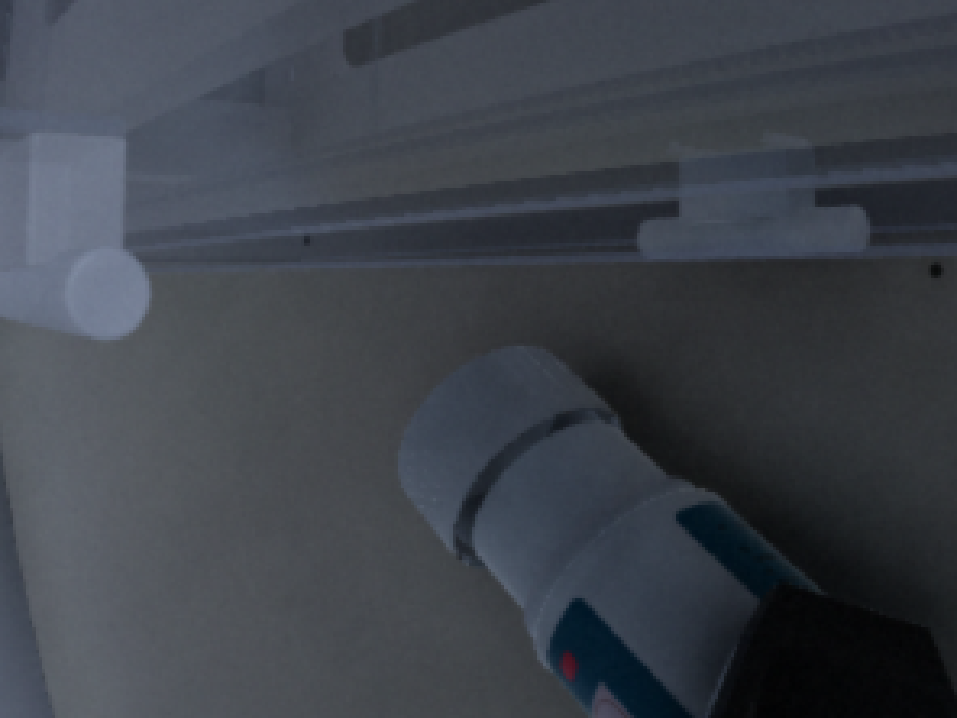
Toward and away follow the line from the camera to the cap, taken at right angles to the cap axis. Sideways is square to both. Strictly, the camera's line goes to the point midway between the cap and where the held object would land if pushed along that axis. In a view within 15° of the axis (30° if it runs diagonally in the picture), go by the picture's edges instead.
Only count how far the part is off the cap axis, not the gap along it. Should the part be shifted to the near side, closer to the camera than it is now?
No

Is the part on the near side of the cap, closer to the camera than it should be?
Yes

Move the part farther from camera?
Yes
